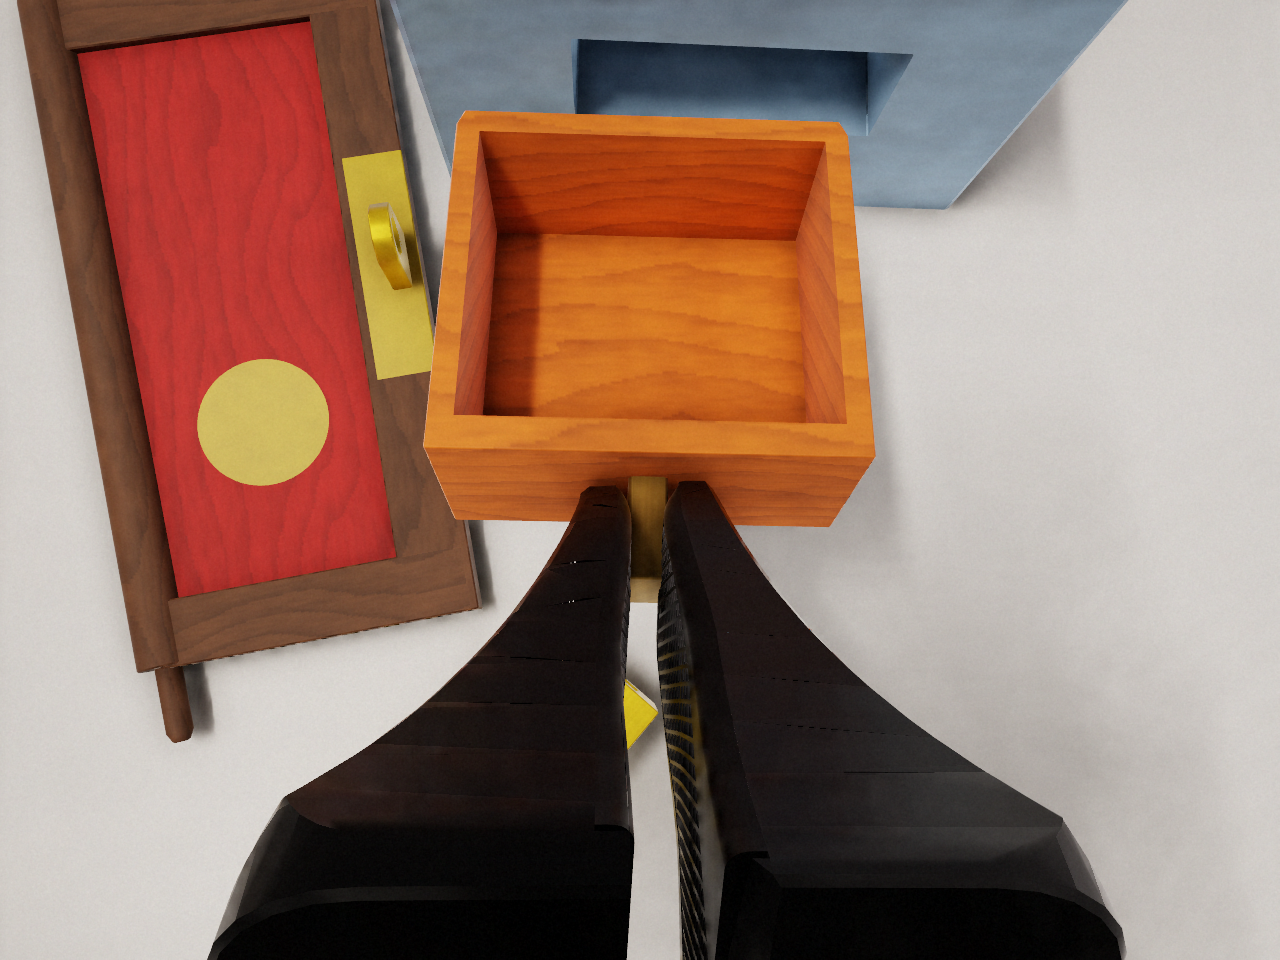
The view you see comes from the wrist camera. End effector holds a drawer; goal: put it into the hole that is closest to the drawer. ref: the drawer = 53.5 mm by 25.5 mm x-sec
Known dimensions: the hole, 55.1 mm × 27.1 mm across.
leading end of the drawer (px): [649, 172]
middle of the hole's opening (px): [732, 91]
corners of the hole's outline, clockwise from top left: [570, 38], [914, 54], [867, 136], [574, 123]
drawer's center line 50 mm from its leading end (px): [646, 483]
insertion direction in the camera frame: [0.02, -0.99, 0.14]
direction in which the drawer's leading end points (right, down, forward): [0.01, -0.93, 0.37]
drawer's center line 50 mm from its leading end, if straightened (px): [642, 504]
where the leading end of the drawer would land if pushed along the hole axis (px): [653, 20]
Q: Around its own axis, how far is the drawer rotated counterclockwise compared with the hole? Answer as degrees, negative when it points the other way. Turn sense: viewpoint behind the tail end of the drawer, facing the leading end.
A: 1
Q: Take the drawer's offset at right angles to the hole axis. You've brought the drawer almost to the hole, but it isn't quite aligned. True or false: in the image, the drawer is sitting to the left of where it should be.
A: True
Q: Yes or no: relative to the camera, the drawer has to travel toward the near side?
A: No
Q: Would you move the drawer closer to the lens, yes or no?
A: No
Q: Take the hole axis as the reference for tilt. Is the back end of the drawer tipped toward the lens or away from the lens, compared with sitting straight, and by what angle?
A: Toward the lens, 14°
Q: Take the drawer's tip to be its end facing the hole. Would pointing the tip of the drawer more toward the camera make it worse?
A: No
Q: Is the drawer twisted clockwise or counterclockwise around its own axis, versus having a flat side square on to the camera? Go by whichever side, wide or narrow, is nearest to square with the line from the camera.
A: clockwise
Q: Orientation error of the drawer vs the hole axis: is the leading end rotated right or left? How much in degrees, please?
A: left, 1°
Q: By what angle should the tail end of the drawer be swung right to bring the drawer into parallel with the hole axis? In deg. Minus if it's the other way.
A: -1
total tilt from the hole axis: 14°
